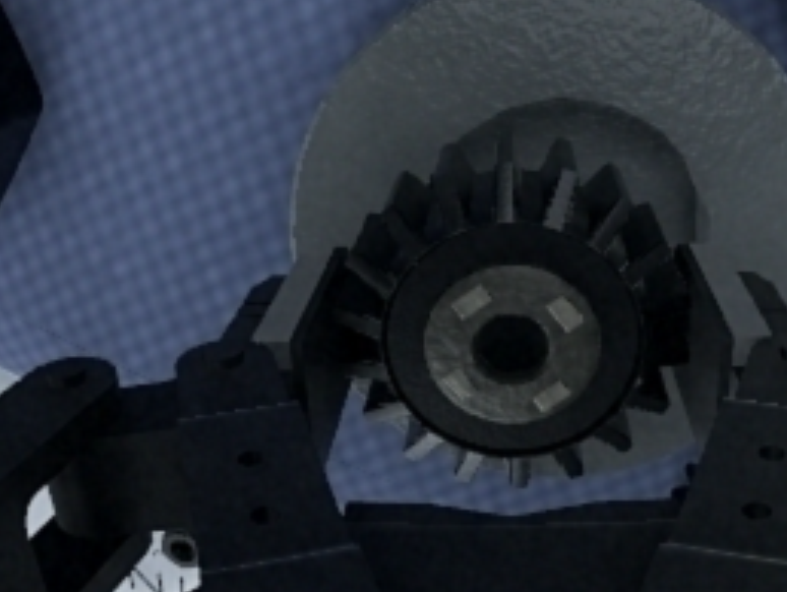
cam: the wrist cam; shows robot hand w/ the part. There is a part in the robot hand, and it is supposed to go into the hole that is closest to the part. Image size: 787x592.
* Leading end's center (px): (512, 287)
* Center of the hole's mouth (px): (563, 244)
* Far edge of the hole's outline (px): (570, 377)
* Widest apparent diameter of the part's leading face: 317 px
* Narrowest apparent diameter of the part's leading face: 294 px
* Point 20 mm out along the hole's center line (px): (569, 285)
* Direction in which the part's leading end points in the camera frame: [-0.03, -0.25, 0.97]
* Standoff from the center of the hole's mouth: 22 mm
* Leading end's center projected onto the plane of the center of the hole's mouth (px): (513, 243)
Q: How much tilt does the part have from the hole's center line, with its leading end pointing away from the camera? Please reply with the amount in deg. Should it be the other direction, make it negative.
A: -1
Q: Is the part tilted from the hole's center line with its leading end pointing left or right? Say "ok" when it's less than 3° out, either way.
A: ok
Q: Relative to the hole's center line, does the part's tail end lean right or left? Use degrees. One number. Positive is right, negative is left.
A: 0
